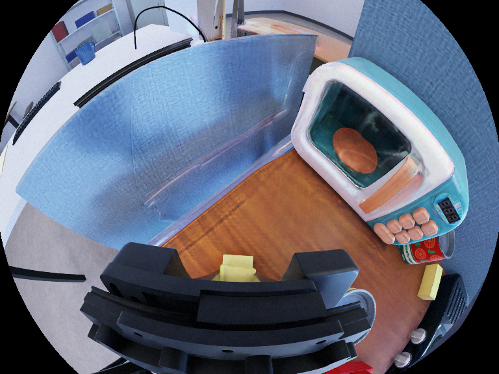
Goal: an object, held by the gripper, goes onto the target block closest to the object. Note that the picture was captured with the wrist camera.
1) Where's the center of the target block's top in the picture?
(237, 269)
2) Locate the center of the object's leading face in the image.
(236, 280)
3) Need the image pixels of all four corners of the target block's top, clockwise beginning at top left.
(222, 254), (253, 255), (252, 284), (221, 282)
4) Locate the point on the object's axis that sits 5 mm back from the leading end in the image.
(236, 281)
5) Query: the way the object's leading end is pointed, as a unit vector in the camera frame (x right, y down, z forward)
[-0.07, 0.39, 0.92]
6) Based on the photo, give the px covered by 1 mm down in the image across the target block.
1.0
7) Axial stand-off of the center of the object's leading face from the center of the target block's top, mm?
Unclear from nearly end-on: about 0 to 13 mm. A look from the side would settle it.
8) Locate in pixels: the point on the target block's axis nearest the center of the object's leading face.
(237, 269)
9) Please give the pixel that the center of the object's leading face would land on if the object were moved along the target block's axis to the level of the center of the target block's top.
(236, 280)
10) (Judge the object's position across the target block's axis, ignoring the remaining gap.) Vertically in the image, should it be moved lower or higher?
Higher
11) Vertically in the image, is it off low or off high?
Low
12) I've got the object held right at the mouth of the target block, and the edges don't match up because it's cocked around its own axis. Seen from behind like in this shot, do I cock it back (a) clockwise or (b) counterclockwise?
b
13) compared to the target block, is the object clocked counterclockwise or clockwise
clockwise
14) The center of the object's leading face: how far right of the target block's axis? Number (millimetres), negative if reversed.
-0.7
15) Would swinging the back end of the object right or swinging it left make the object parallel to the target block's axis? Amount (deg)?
1 degree left
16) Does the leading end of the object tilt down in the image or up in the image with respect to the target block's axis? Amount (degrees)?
Can't tell exactly from this view: somewhere between 16 degrees up and 12 degrees down. A closer look or another angle would help.
